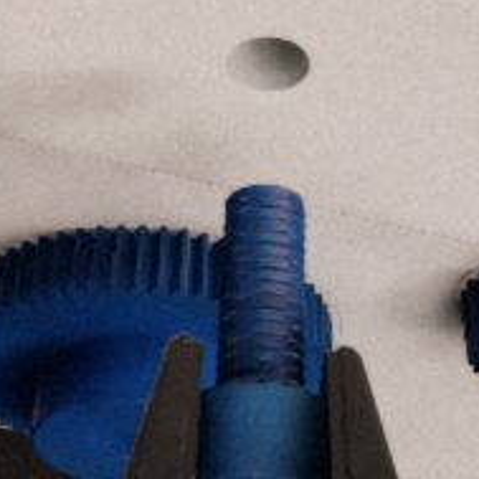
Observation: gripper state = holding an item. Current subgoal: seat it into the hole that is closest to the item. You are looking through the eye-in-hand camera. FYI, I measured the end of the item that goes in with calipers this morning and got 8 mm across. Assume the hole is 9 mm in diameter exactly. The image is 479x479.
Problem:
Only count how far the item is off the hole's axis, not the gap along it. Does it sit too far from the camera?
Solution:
Yes.

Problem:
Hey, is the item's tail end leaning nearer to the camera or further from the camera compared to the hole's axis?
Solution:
further

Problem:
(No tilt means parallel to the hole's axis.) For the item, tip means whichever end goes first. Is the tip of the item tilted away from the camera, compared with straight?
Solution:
No
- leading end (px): (265, 204)
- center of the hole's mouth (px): (267, 65)
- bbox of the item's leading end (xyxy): [225, 183, 306, 224]
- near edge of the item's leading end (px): (265, 183)
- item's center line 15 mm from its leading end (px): (261, 351)
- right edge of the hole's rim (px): (309, 66)
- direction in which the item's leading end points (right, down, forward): [0.05, -0.76, 0.65]
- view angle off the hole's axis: 50°
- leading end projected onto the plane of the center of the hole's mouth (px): (266, 76)
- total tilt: 4°
